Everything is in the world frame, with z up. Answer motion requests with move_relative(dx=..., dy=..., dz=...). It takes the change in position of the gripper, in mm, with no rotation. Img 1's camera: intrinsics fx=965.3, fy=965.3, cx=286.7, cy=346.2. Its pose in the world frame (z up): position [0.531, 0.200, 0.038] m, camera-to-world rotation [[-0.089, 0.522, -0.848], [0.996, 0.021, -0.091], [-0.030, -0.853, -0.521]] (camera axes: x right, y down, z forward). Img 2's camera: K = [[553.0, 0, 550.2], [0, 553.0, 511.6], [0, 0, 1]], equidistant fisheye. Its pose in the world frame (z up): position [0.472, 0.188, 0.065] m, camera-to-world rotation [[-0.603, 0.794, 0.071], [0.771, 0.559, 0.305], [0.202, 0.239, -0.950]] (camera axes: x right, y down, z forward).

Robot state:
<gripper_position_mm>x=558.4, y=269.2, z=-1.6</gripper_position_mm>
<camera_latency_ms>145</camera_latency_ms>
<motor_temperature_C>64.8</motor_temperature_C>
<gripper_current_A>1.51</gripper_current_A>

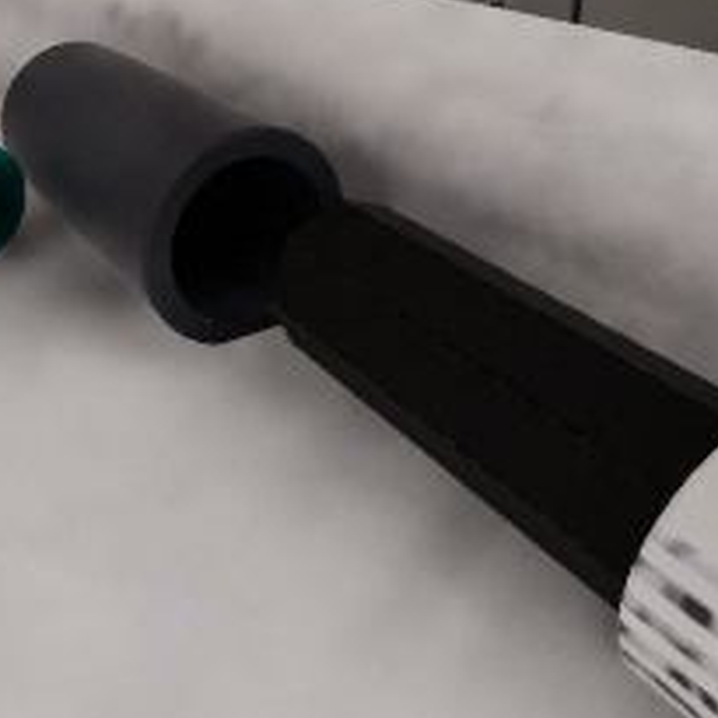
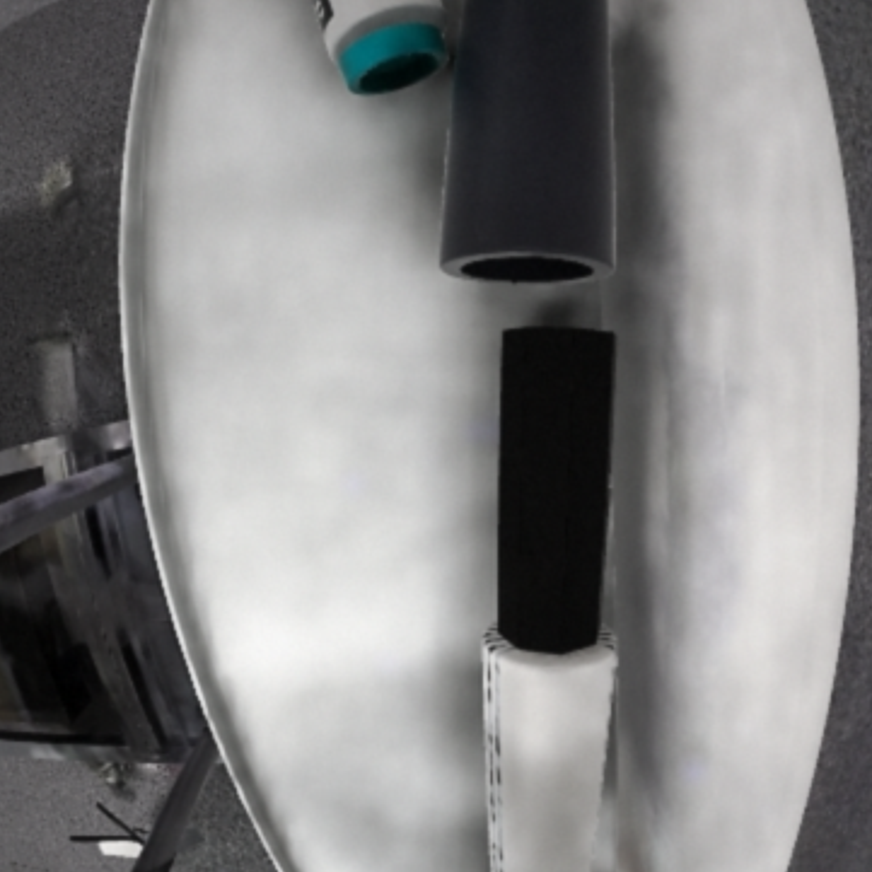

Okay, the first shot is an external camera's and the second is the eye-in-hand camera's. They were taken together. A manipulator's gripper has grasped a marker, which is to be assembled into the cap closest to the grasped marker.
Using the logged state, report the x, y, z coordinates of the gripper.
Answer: x=558.4, y=269.2, z=-1.6
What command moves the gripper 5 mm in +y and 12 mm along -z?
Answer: move_relative(dx=0.0, dy=5.0, dz=-12.0)
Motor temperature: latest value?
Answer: 64.8 C
